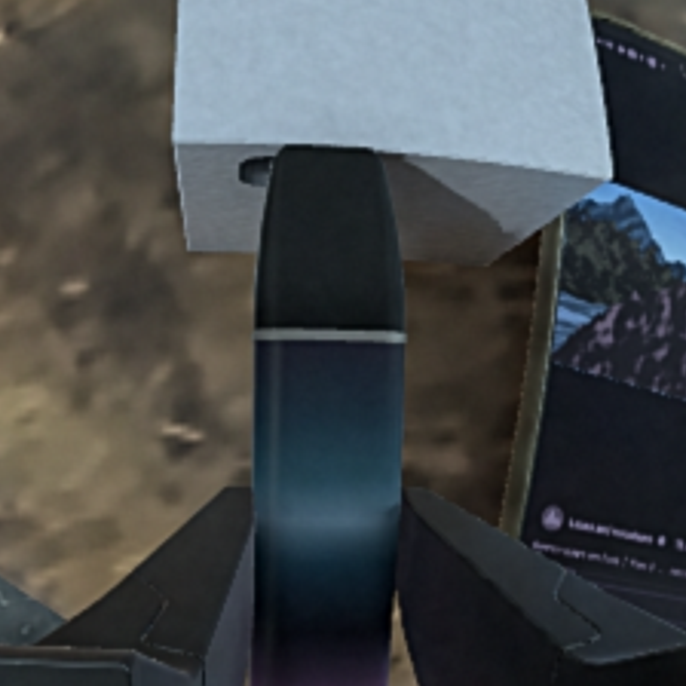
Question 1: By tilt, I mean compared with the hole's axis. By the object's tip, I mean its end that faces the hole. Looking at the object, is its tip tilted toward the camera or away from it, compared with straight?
toward

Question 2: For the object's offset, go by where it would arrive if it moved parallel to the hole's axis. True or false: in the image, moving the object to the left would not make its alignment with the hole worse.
True

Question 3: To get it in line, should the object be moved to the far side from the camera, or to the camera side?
To the far side from the camera, 12.1 mm.
